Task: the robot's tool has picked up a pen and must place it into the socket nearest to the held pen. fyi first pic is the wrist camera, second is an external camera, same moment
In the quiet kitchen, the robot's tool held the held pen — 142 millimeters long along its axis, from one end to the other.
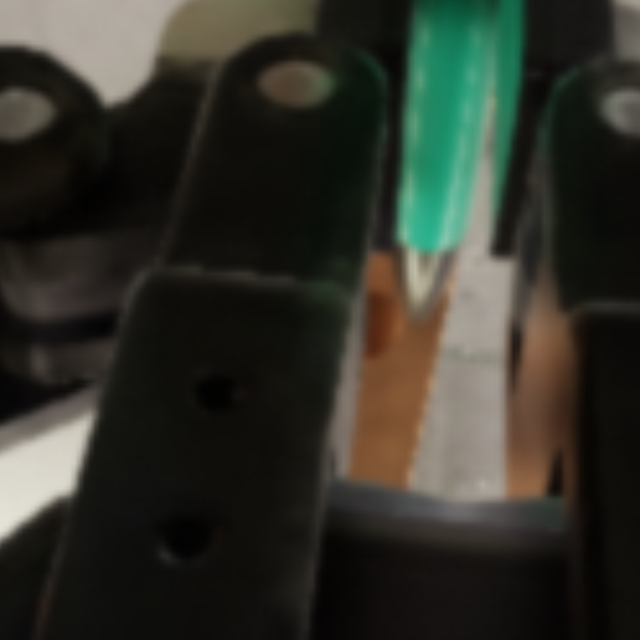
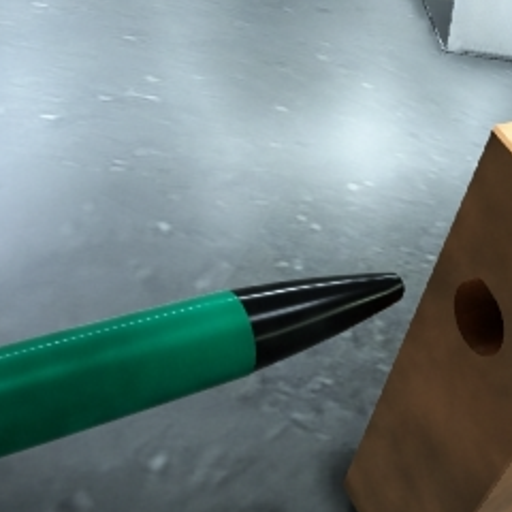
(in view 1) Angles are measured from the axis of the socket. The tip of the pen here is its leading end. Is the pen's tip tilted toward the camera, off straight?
No.
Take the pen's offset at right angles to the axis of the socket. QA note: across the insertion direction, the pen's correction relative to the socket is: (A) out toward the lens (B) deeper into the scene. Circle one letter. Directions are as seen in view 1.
B
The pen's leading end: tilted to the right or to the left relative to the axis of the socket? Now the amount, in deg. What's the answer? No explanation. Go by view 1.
2° right
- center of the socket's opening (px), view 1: (363, 323)
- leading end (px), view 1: (415, 311)
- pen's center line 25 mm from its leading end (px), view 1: (430, 203)
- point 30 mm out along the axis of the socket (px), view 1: (381, 194)
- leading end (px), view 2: (397, 285)
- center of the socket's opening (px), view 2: (478, 316)
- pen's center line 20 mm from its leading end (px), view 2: (253, 327)
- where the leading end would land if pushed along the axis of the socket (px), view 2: (456, 268)
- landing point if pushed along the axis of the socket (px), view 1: (408, 348)
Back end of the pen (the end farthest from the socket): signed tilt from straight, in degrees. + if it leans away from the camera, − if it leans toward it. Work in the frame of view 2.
-3°
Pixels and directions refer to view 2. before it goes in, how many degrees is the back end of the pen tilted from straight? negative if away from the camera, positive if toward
+3°
